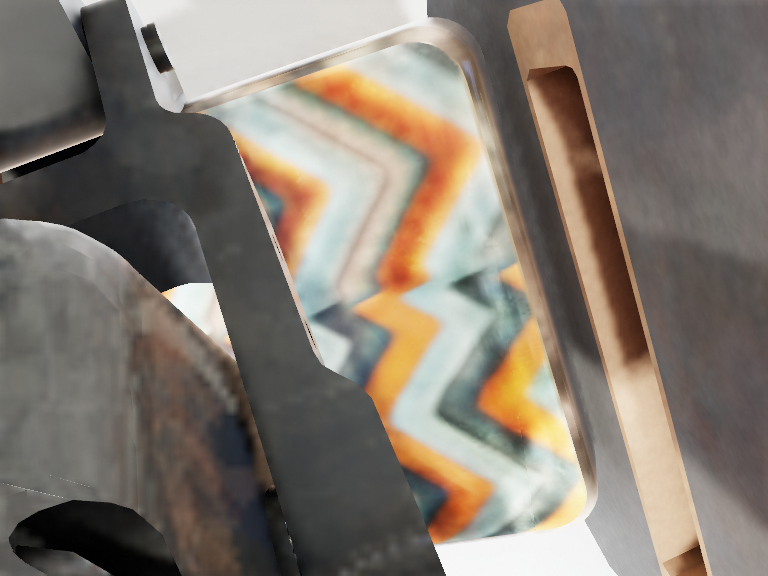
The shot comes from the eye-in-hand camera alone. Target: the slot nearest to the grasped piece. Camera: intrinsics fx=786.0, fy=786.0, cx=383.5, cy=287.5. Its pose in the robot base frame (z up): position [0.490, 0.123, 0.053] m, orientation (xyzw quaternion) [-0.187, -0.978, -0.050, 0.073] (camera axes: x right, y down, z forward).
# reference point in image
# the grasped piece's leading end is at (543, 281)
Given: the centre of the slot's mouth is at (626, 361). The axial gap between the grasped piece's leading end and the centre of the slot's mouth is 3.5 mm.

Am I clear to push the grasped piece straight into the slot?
Not yet. Tilt the grasped piece's tail end 11 degrees toward the bottom of the picture and 24 degrees to the near side, pivoting on its leading end. Roll it 3 degrees counterclockwise, as seen from its tail end. Shift the grasped piece 14.9 mm toward the bottom of the picture and 7.6 mm to the near side. Then push it straight in.
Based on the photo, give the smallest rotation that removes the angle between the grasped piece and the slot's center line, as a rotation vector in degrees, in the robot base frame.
[0, -26, 5]
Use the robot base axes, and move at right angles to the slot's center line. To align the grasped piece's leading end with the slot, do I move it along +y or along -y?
+y
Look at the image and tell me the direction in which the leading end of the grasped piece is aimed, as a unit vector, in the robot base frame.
[-0.90, 0.09, 0.43]
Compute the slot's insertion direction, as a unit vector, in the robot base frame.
[-1.00, 0.00, 0.00]
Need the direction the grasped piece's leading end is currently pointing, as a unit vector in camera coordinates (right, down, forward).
[0.93, -0.22, -0.30]
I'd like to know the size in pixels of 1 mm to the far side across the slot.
2.8
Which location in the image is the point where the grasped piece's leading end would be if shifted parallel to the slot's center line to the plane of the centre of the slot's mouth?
(564, 272)
